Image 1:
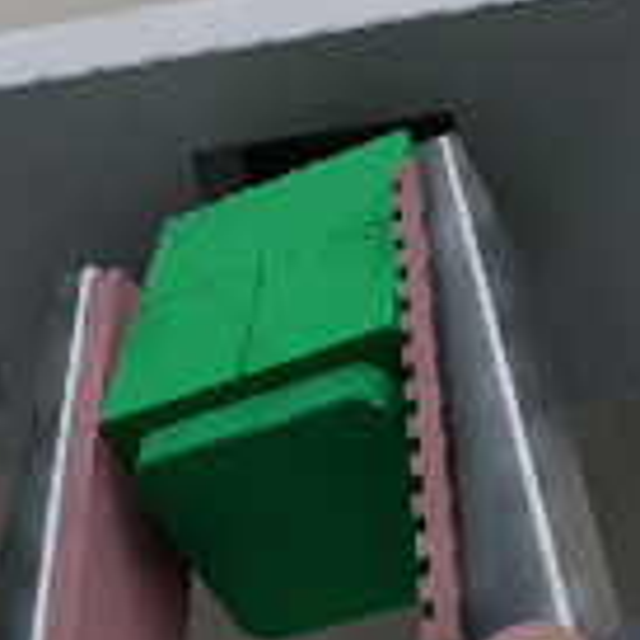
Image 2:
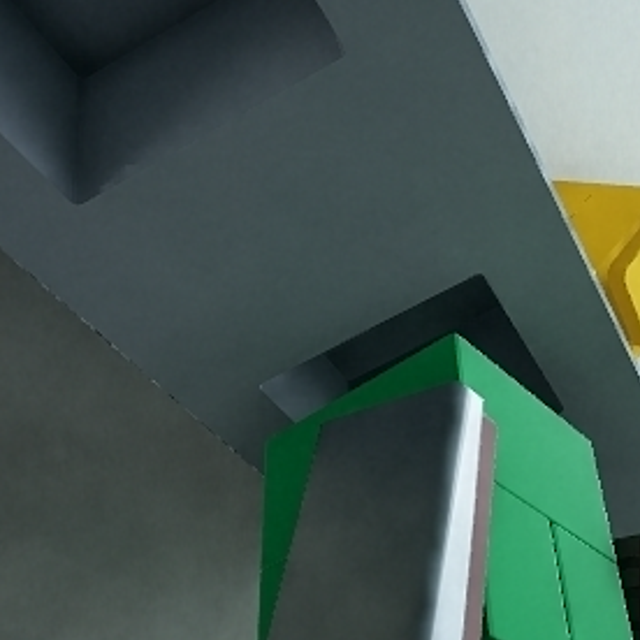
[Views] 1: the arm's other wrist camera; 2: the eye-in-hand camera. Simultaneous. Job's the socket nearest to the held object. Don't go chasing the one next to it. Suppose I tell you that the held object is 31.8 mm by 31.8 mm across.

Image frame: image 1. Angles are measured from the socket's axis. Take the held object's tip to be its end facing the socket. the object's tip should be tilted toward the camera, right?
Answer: no
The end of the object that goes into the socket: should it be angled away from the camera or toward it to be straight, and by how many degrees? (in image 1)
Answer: Away from the camera, 8.2°
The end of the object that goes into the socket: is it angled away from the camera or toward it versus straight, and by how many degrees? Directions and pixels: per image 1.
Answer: Toward the camera, 8.2°
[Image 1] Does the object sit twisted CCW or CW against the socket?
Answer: It sits twisted 13.5° CCW.
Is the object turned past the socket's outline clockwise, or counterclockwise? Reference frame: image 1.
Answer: counterclockwise
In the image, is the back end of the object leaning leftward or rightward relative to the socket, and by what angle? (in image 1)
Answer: Rightward, 3.8°
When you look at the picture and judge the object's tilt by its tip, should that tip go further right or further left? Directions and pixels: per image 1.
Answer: The tip should go further right.
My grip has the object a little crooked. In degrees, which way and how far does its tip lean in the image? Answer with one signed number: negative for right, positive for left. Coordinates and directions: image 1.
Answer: 3.8°
